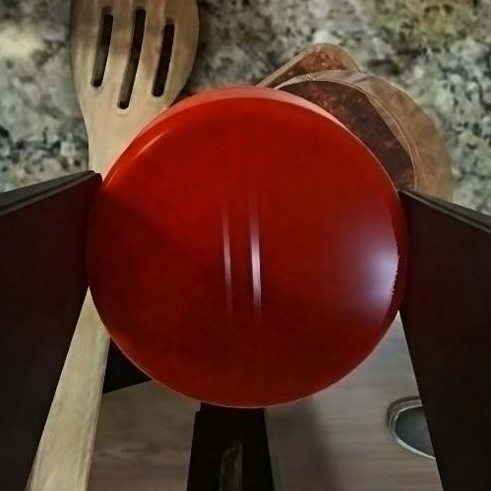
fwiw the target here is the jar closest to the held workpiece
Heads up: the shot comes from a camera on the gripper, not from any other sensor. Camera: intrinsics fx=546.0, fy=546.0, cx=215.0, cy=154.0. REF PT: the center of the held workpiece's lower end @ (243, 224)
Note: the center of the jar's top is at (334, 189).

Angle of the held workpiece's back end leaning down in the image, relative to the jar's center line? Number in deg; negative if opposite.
8
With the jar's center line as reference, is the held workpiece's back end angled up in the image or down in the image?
Down
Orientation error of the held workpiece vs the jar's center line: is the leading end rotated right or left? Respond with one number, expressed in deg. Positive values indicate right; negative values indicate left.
0
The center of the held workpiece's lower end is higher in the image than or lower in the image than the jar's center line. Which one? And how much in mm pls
7 mm lower
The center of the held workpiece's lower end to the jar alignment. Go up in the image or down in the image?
Up
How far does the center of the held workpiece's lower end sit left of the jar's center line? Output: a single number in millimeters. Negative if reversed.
20
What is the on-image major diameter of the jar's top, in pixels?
240
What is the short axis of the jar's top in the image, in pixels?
234
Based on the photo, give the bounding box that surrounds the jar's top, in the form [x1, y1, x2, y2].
[215, 68, 454, 305]
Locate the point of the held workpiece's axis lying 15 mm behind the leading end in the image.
(245, 249)
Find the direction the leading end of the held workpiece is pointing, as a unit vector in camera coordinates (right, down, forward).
[0.02, -0.18, 0.98]
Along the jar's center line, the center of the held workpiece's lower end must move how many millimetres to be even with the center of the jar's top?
Can't tell exactly when looking along the axis: probably 0 to 7 mm. A look from the side would help.
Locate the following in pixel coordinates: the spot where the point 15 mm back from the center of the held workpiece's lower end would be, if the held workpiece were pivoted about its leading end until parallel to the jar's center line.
(245, 237)
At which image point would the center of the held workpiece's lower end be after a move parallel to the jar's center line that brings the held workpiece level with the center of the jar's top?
(242, 220)
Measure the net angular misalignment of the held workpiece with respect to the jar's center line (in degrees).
8
